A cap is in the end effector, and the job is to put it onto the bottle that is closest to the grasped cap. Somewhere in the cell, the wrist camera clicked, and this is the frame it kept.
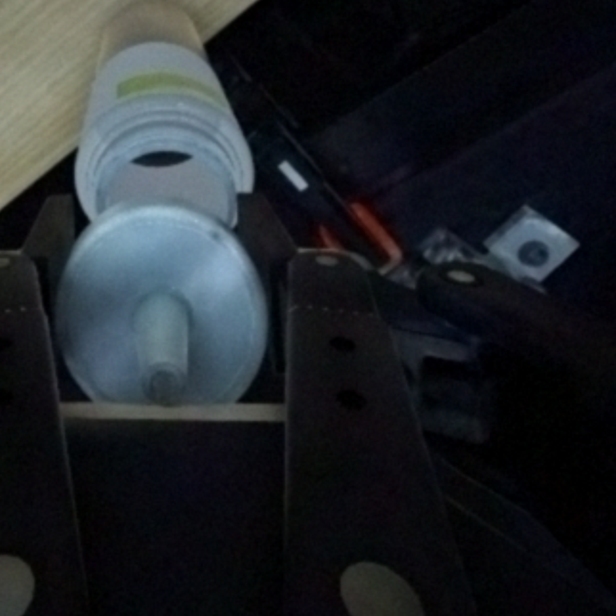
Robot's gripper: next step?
Tilt the cap's rear end 20° further from the camera, pivoting on its leading end. Move the cap 3.2 mm to the right and 4.3 mm nearer to the camera. Then push it straight on.
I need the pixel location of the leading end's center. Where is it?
(159, 295)
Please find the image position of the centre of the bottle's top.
(166, 207)
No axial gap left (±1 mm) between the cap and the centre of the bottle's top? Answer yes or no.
no
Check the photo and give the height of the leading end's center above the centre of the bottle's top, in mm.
25.1
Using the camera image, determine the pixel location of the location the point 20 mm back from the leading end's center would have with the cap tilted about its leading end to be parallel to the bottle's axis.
(164, 381)
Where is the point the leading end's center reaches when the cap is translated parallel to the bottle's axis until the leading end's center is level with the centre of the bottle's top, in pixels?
(154, 223)
